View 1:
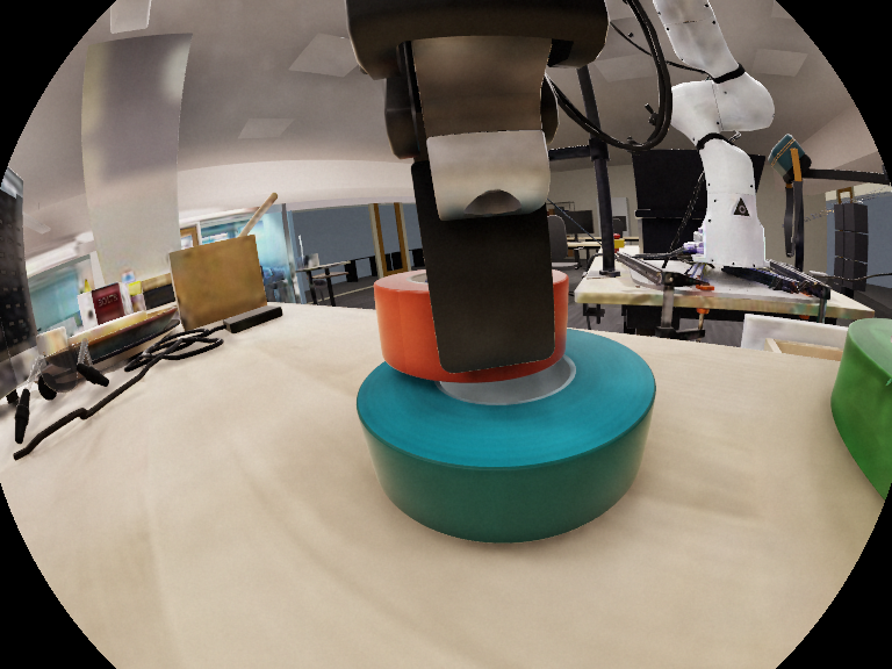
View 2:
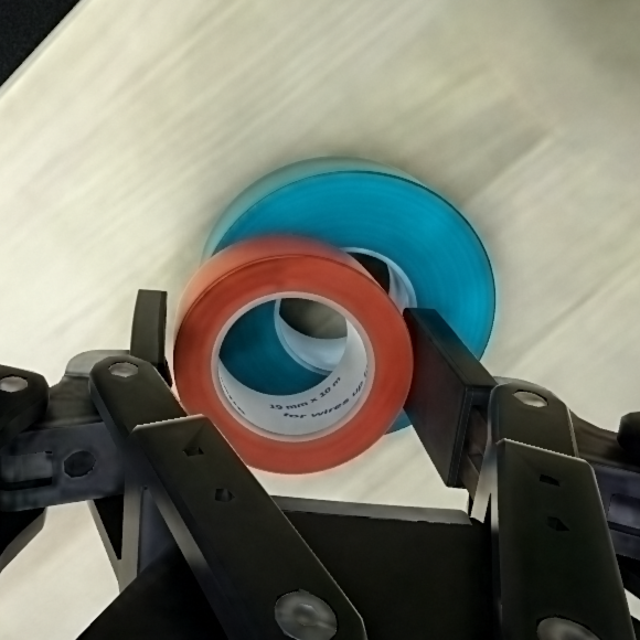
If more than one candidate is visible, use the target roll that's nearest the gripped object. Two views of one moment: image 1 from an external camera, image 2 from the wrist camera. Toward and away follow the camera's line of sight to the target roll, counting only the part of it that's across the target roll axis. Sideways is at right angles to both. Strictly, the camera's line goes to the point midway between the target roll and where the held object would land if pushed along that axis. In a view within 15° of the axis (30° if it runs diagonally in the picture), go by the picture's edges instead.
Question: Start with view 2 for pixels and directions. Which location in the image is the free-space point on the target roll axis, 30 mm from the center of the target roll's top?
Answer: (375, 373)
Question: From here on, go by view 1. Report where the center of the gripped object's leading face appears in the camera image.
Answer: (474, 343)
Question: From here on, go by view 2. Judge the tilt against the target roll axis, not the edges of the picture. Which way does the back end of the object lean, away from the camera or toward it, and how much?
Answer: Toward the camera, 3 degrees.
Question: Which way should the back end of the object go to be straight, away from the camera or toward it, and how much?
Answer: Away from the camera, 3 degrees.
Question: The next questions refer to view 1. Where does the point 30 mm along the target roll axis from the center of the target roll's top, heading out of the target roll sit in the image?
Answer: (494, 242)
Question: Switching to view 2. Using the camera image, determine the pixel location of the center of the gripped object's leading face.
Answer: (279, 334)
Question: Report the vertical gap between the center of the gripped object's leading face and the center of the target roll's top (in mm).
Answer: 2 mm
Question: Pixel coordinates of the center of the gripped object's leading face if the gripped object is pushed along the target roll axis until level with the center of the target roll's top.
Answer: (279, 330)
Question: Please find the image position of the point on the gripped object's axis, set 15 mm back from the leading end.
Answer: (288, 358)
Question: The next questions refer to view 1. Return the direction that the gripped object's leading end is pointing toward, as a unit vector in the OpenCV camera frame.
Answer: [0.06, 0.95, 0.30]
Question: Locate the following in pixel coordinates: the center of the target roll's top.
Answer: (504, 367)
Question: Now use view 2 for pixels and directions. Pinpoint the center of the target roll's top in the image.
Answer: (345, 314)
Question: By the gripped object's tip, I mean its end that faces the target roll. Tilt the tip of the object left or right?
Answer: Right
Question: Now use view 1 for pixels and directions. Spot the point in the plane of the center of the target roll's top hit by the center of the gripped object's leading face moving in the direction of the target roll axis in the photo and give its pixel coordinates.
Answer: (475, 349)
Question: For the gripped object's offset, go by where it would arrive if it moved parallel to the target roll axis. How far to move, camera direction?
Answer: 15 mm toward the camera.
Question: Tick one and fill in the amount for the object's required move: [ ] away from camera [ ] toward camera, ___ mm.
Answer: Toward camera, 15 mm
